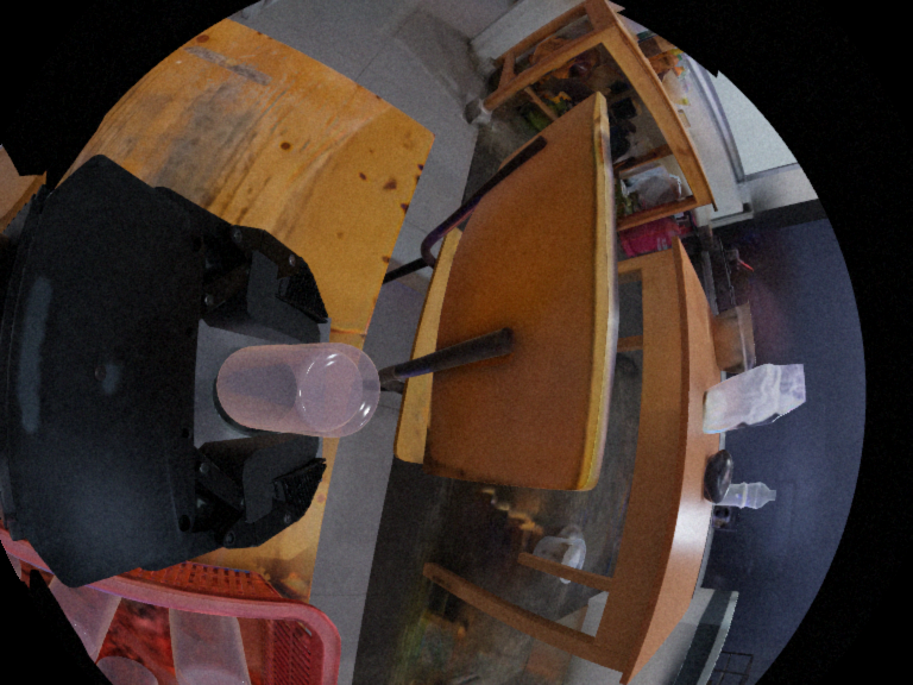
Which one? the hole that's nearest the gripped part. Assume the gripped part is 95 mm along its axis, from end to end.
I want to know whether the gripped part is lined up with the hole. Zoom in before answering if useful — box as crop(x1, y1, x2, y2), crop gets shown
crop(160, 270, 380, 490)
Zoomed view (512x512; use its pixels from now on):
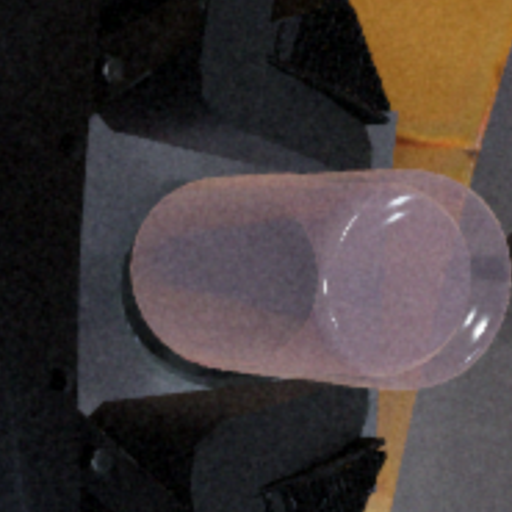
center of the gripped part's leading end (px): (231, 273)
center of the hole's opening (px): (226, 293)
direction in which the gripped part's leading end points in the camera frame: [-0.86, 0.07, 0.51]
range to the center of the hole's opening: 26.0 cm
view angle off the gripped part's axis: 26°
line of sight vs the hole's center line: 7°
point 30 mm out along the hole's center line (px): (238, 296)
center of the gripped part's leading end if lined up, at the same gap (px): (230, 294)
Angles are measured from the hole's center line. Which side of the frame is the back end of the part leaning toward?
Right
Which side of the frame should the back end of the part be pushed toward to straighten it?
Left
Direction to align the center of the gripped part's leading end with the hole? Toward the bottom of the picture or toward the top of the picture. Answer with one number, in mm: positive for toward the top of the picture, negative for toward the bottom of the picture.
-6.3
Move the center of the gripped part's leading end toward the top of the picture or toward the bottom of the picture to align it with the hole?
down
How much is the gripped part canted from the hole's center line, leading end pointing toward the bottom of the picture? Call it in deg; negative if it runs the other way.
-1
